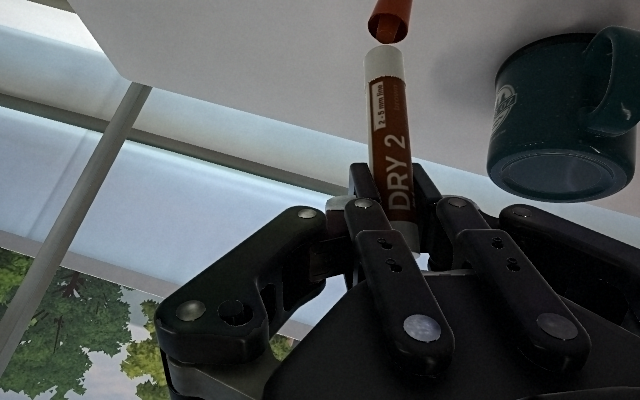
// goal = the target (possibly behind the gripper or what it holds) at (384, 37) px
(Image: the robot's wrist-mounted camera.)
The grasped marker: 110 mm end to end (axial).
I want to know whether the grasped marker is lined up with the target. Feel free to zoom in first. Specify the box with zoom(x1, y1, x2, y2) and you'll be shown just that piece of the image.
zoom(330, 20, 430, 120)
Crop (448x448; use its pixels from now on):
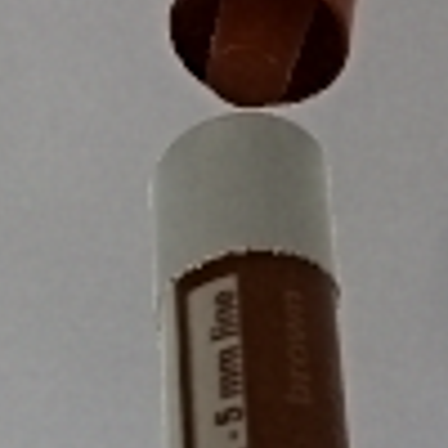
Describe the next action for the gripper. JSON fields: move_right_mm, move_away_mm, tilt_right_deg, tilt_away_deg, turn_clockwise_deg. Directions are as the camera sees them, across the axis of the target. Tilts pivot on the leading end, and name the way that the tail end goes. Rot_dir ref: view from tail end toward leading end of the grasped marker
{"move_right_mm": -1.9, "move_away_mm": -1.0, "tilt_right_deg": -16, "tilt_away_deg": 3, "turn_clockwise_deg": 0}
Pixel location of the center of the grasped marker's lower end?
(237, 172)
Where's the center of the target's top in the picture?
(245, 79)
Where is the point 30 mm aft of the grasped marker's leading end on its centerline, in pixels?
(256, 425)
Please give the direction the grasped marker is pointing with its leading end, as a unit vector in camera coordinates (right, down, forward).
[0.00, -0.93, 0.38]
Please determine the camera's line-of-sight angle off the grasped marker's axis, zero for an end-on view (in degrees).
49°
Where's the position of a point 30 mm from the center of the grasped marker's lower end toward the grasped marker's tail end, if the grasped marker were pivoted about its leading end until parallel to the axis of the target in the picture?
(165, 422)
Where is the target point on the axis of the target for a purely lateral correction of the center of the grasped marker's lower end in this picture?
(221, 160)
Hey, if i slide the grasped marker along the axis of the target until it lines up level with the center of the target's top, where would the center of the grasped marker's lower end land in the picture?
(261, 91)
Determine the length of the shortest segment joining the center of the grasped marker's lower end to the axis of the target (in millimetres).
2.1 mm
